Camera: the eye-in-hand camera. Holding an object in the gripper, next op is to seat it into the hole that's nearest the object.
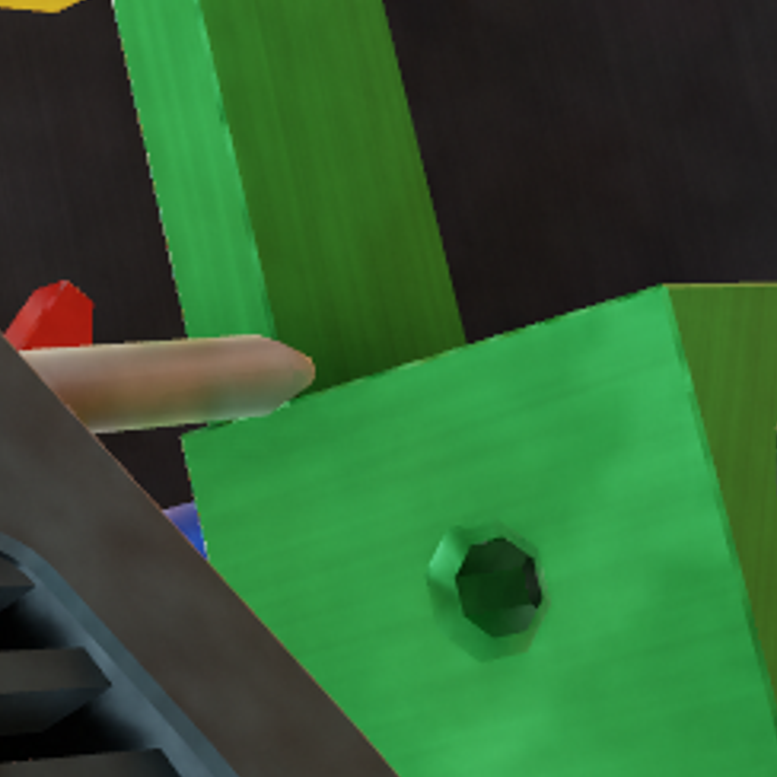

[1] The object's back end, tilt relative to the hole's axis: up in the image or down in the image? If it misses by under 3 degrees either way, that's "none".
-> none
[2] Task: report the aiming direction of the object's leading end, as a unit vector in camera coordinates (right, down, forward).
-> [0.67, -0.01, 0.75]
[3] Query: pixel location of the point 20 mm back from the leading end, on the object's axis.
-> (74, 391)
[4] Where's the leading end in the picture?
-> (304, 371)
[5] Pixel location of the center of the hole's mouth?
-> (487, 589)
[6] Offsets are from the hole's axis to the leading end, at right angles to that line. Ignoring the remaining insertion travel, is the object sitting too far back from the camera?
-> Yes.
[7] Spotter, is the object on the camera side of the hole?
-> No
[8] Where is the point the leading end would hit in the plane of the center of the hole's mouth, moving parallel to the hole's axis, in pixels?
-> (400, 365)
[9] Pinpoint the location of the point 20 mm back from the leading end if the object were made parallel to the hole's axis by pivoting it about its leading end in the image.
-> (74, 383)
